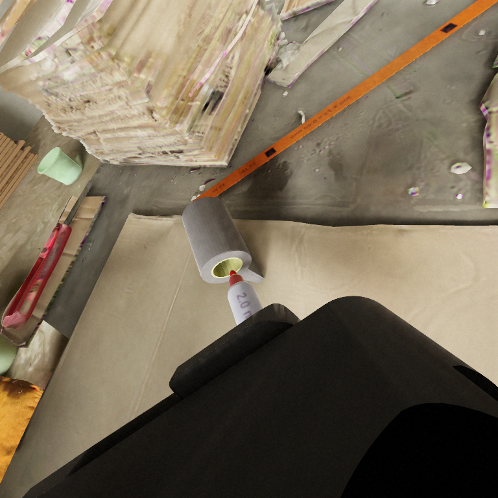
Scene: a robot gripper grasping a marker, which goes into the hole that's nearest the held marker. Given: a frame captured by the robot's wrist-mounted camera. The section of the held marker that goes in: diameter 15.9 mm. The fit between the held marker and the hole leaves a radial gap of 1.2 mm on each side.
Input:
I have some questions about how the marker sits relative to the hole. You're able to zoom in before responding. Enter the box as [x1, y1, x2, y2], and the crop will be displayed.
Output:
[180, 220, 290, 330]
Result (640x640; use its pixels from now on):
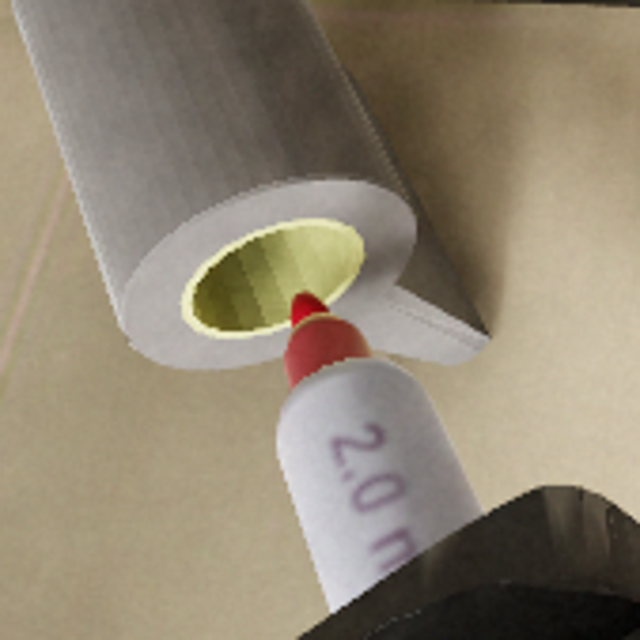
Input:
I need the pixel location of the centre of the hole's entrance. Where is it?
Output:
[274, 280]
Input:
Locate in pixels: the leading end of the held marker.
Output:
[301, 297]
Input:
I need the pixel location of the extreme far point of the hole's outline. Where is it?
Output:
[292, 320]
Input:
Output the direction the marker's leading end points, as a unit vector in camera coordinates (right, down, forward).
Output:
[-0.32, -0.59, 0.74]
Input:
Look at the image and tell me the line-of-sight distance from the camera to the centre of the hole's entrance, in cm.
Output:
15.0 cm
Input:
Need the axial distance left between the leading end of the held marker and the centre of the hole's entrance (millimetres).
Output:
0.3 mm
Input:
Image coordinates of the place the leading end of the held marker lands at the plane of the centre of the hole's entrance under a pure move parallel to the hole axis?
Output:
[300, 294]
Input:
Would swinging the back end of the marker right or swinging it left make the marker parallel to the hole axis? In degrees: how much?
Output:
Right, 1.0 degrees
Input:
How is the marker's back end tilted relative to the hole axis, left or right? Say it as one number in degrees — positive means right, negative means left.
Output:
-1.0
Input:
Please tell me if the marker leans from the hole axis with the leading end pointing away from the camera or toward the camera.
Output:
Away
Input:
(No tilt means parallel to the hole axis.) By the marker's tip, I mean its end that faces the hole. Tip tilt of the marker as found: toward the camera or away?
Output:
As found, the tip is tilted 14.9° away from the camera.
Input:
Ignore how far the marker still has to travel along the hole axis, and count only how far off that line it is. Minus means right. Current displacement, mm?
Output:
-2.0 mm
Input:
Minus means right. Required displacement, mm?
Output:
2.0 mm
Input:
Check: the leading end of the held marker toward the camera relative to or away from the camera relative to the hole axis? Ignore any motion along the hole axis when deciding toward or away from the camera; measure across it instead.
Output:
Away
